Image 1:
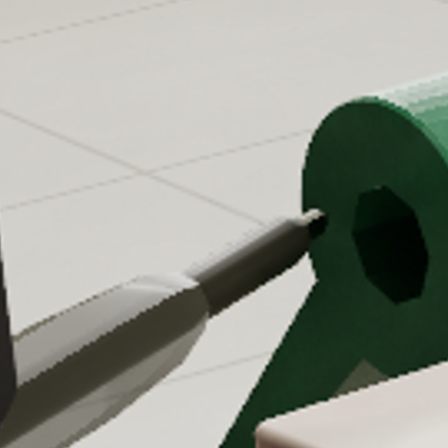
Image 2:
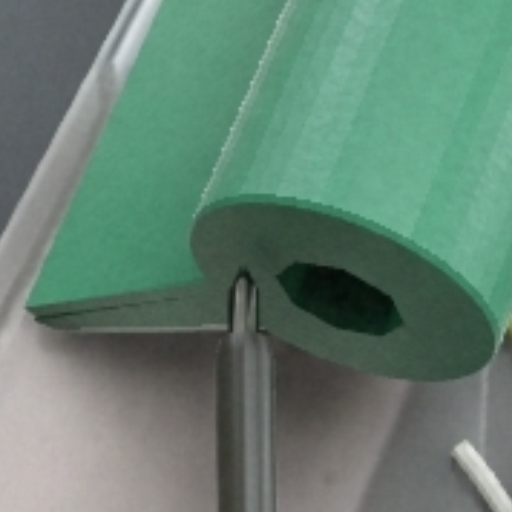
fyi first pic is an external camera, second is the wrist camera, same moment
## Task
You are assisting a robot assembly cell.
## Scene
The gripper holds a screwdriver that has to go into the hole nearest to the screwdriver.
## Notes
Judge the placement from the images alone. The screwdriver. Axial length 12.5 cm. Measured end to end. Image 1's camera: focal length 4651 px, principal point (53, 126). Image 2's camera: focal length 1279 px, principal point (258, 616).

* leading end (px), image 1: (329, 213)
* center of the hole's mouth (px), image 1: (390, 244)
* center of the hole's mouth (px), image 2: (339, 300)
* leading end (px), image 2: (243, 261)
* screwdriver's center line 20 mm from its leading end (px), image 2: (246, 465)
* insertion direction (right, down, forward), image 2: [0.37, -0.92, 0.17]
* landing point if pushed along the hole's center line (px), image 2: (244, 257)
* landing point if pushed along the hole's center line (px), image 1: (332, 212)
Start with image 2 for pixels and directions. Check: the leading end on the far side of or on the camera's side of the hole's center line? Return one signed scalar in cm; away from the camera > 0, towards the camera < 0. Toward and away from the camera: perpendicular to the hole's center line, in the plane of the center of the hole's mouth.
0.0
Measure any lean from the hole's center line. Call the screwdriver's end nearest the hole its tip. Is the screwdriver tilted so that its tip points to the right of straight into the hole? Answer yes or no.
no
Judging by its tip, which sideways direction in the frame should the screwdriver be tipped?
Right
